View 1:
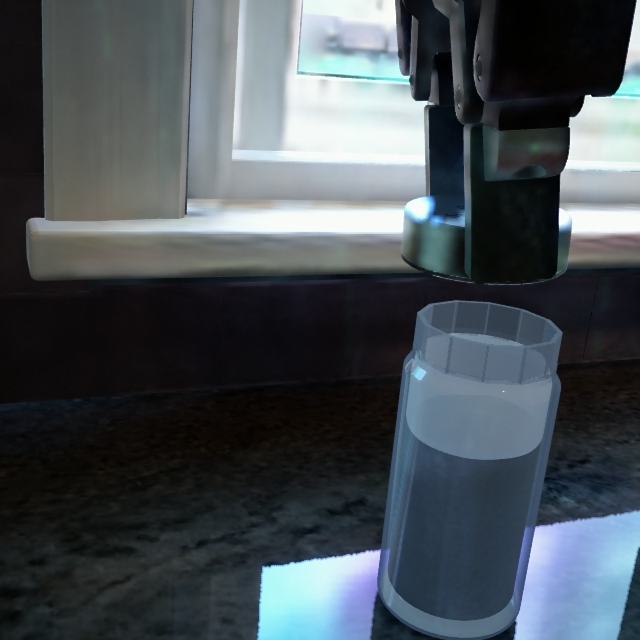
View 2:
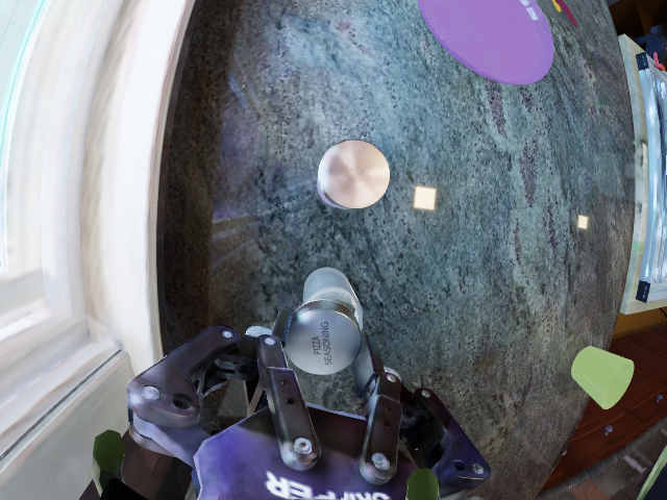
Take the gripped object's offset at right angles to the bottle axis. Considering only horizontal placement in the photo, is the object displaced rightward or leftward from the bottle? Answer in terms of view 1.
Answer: It's displaced leftward.
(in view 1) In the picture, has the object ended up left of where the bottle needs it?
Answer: Yes
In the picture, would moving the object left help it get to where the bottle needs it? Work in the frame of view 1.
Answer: No
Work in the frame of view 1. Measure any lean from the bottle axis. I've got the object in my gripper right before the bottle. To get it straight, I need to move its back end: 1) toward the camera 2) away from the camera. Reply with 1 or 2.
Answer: 2
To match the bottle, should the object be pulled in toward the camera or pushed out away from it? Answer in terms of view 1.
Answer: Pulled in
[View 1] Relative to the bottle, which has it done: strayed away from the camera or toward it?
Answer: away
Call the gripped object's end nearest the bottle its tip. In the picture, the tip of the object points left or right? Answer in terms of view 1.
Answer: right
